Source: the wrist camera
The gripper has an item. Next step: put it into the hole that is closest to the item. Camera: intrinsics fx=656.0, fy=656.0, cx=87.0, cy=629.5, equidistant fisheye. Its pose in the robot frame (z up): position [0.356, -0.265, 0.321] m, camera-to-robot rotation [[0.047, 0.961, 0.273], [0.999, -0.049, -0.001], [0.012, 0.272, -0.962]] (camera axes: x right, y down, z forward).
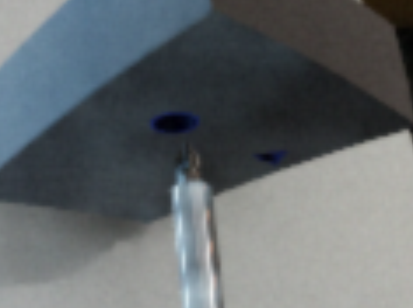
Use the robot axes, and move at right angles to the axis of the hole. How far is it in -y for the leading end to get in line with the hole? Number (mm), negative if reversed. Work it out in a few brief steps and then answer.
Move right ≈ -1.9 mm, along [-0.02, 0.98, 0.19]
Move away from the camera ≈ 1.9 mm, along [0.00, 0.19, -0.98]
y: -1.9 × 0.98 + 1.9 × 0.19 = -1.5 mm
=> 1.5

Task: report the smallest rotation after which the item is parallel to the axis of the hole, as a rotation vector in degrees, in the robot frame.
[0, 0, 0]

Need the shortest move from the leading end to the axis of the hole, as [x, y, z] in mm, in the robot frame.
[0.0, -1.5, -2.2]

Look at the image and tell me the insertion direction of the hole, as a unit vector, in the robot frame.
[-1.00, -0.02, 0.00]
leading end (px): [185, 144]
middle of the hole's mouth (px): [175, 123]
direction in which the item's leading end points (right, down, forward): [-0.08, -0.96, -0.28]
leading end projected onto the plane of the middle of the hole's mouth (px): [182, 119]
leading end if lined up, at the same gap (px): [178, 147]
